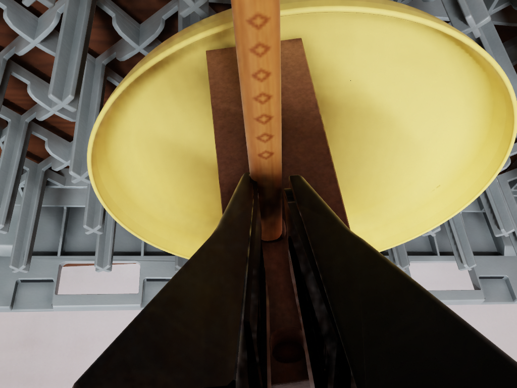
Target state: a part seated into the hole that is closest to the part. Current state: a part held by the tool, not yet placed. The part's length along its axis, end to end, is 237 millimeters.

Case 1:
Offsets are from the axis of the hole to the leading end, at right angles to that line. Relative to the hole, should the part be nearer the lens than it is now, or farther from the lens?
Farther
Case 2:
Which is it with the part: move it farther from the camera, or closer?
Move it farther from the camera, 2.5 mm.
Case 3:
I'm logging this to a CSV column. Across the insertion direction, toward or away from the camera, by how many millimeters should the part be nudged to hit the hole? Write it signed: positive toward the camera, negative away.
-2.5
